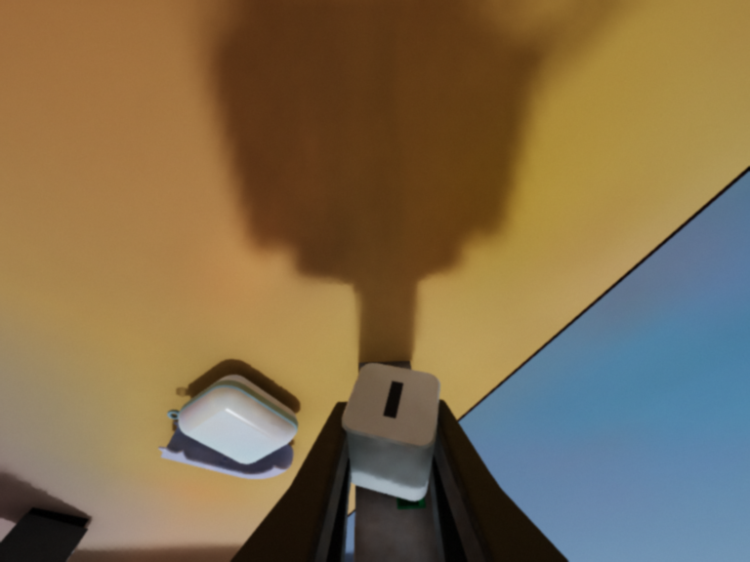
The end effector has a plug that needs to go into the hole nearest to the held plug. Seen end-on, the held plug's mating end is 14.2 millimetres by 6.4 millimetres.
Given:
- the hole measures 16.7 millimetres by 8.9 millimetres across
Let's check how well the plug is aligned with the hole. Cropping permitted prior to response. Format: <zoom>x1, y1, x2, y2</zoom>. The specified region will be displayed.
<zoom>320, 410, 470, 560</zoom>
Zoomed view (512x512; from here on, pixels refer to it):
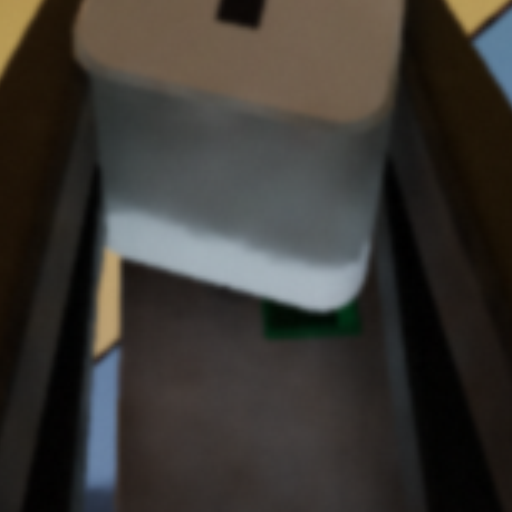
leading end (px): x=240, y=230
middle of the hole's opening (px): x=301, y=238
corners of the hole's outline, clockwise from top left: x=253, y=161, x=330, y=159, x=356, y=325, x=268, y=329
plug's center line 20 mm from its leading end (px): x=246, y=123
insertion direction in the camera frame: [0.00, 0.87, 0.50]
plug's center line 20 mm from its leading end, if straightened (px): x=244, y=121

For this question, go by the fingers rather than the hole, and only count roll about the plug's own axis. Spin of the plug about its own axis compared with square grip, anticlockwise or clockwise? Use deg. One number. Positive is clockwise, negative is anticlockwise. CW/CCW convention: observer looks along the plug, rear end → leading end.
14

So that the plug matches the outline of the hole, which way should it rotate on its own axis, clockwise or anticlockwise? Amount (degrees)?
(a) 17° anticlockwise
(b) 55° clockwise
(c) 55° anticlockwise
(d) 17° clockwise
a

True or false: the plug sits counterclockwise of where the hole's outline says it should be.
False.
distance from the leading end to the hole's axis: 6.6 mm
